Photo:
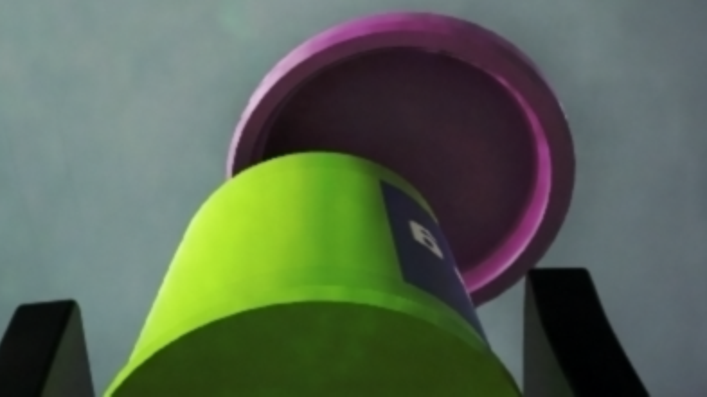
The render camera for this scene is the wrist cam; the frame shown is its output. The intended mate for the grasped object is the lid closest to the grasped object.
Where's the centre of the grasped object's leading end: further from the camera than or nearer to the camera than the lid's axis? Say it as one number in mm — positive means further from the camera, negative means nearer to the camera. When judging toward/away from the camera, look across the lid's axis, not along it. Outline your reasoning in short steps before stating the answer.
Leading end at (310, 265), lid at (396, 184)
Gap along the axis ≈ 9.6 mm
Pushed straight in, it lands at (315, 235)
Its miss has a component of 58.7 px further from the camera
Scale that way ≈ 6.12 px/mm
Offset = 58.7 / 6.12 = 9.6 mm
Final answer: 9.6
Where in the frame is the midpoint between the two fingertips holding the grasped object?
(300, 338)
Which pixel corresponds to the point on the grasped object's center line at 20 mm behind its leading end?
(313, 343)
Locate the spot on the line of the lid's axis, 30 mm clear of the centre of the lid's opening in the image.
(393, 288)
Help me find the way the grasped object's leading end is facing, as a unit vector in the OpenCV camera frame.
[0.01, -0.37, 0.93]
